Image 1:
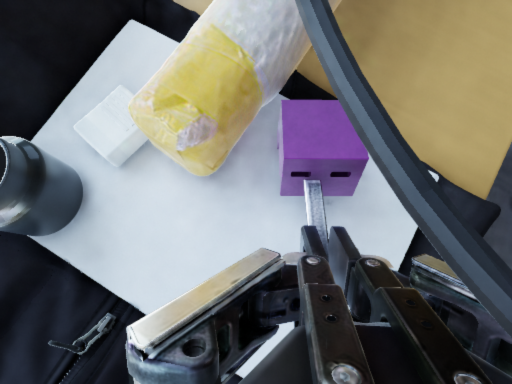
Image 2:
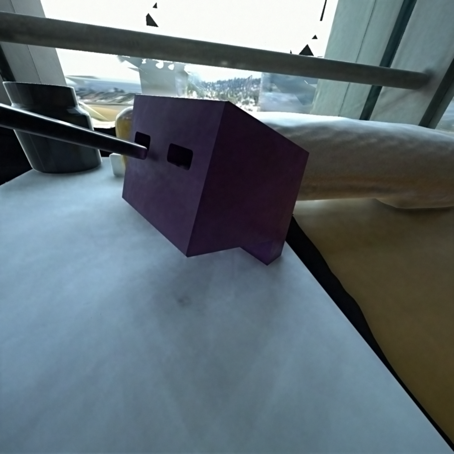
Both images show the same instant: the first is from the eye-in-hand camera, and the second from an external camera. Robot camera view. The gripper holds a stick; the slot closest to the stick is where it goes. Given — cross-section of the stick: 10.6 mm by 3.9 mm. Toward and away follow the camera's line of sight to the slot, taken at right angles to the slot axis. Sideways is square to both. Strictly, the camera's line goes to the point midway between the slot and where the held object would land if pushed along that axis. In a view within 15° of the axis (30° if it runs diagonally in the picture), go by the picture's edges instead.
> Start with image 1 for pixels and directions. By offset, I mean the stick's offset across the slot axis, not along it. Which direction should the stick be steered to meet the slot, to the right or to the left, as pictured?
It should be steered to the left.
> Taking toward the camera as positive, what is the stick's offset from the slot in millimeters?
-3.8 mm
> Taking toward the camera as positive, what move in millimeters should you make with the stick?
3.8 mm
